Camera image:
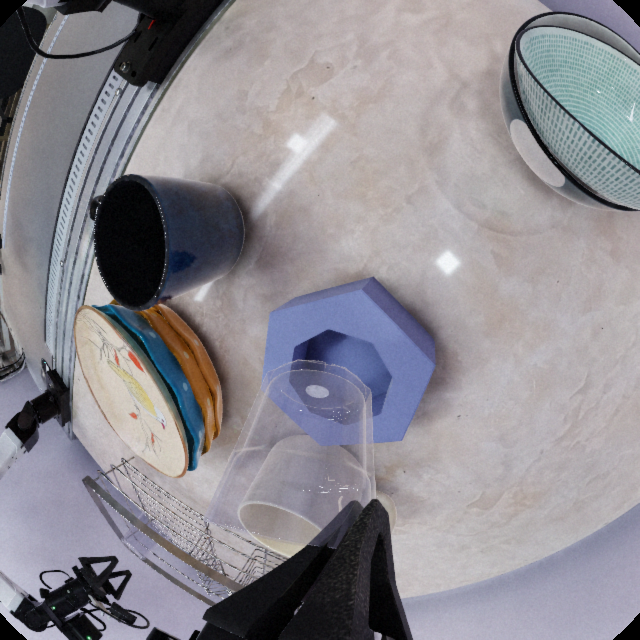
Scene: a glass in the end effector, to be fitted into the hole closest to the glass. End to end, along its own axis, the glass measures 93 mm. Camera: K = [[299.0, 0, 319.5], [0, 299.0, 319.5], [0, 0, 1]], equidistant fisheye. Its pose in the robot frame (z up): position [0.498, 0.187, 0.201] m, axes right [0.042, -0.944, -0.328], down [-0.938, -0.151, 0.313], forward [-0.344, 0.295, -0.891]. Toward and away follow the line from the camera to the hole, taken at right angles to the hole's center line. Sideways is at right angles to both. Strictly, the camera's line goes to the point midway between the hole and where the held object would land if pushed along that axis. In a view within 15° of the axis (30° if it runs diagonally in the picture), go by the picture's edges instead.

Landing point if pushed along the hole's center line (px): (325, 377)
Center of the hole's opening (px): (338, 381)
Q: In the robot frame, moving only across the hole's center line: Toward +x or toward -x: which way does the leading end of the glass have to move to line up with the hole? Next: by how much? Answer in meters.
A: -x, 0.0008 m
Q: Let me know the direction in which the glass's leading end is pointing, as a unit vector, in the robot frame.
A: [0.43, 0.17, -0.89]
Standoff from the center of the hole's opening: 0.0138 m
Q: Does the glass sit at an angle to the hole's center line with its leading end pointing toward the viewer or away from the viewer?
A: Toward
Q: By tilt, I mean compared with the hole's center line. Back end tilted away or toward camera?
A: away
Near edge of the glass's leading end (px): (338, 364)
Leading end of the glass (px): (317, 388)
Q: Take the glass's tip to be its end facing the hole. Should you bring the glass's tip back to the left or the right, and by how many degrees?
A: The right, 19°
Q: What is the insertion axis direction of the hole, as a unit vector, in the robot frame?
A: [0.00, 0.00, -1.00]
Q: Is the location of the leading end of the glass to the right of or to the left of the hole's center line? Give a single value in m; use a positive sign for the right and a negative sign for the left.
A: -0.0086
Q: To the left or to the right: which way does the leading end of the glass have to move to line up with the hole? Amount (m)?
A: Right, 0.0086 m
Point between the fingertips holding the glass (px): (369, 509)
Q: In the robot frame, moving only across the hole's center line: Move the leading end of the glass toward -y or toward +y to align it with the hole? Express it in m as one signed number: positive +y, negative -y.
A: -0.0090
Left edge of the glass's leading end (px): (271, 374)
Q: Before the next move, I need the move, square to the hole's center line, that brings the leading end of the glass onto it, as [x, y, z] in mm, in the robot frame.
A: [-0.8, -9.0, 0.0]
